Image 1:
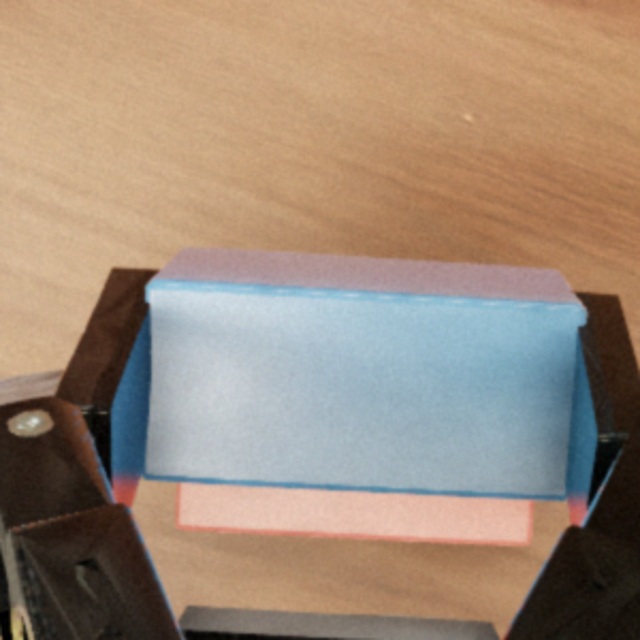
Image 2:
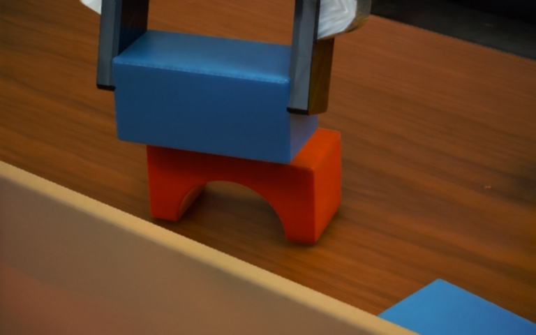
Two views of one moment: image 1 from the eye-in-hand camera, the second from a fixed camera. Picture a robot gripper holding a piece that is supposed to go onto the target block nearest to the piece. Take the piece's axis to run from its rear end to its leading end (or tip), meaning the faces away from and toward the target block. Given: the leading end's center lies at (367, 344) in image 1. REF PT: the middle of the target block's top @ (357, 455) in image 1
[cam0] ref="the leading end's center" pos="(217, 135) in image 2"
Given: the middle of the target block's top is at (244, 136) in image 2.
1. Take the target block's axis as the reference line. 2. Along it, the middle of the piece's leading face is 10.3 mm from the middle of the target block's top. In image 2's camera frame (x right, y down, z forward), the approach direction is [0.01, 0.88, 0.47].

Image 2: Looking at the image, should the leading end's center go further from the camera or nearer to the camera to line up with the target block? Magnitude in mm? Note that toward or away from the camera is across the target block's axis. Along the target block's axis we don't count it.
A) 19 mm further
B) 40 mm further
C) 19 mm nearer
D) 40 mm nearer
A
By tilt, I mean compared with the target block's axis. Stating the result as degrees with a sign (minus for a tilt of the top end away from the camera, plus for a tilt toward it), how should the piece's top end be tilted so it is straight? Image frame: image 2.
+2°
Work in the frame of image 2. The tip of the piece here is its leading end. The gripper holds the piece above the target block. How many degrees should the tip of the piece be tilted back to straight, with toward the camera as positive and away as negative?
-2°
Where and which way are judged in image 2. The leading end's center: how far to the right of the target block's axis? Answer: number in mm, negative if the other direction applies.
-9
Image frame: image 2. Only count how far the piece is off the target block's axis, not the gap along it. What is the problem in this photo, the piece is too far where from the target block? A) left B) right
A
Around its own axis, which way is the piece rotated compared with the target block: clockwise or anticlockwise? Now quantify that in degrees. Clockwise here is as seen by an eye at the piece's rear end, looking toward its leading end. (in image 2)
clockwise, 1°
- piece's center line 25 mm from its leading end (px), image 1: (363, 384)
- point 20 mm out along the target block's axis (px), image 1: (350, 492)
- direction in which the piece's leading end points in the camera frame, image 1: [-0.05, -0.12, 0.99]
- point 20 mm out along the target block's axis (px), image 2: (242, 82)
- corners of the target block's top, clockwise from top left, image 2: (178, 105), (341, 130), (314, 169), (145, 142)
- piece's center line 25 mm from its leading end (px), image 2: (214, 64)
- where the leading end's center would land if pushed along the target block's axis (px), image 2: (218, 163)
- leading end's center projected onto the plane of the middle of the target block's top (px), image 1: (369, 332)
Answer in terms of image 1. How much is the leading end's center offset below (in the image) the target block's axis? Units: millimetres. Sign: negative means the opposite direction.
-21
